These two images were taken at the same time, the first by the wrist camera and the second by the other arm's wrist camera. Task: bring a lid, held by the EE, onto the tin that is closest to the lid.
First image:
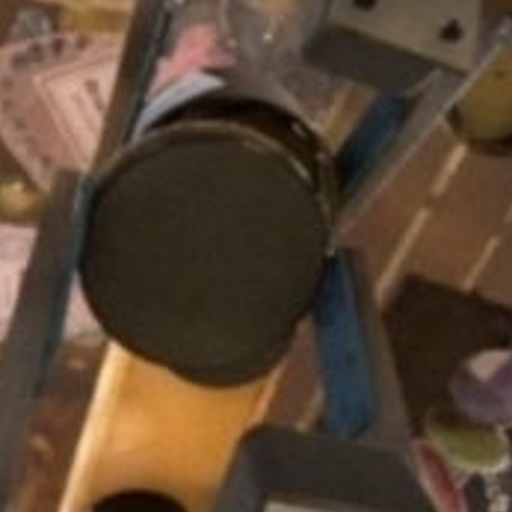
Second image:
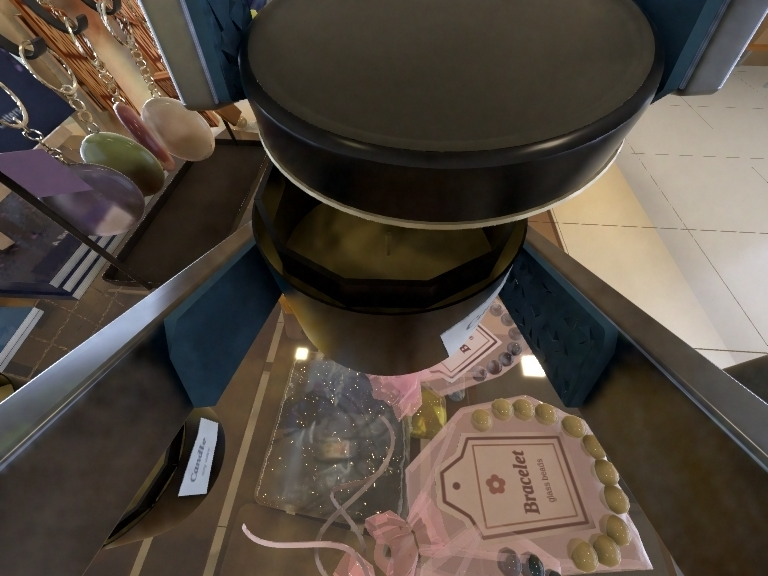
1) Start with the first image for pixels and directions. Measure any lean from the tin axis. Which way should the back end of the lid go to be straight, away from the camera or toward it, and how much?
Away from the camera, 5 degrees.
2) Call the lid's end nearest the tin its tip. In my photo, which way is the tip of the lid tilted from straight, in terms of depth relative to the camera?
Away from the camera
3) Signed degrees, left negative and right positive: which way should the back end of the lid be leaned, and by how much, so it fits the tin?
-5°
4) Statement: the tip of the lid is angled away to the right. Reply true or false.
false
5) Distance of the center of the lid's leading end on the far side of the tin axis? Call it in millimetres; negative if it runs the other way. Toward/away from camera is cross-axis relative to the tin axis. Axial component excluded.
+1.8
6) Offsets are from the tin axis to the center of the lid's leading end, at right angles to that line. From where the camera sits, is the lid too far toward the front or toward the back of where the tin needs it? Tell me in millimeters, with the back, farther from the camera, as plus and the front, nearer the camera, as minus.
+1.8 mm
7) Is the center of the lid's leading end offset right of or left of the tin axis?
Left
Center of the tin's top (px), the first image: (233, 211)
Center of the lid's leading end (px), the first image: (201, 247)
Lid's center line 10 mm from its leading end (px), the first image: (206, 261)
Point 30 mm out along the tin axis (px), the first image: (244, 259)
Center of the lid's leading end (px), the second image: (433, 88)
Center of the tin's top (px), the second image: (389, 179)
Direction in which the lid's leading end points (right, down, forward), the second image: [0.04, 0.44, 0.90]
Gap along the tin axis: 15.6 mm
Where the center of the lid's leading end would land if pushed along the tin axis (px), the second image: (423, 162)
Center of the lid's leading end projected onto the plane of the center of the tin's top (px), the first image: (199, 222)
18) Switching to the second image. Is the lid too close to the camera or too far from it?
Too far
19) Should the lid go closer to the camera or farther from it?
Closer
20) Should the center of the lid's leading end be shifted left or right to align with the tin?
Left
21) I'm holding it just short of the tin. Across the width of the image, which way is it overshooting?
To the right.
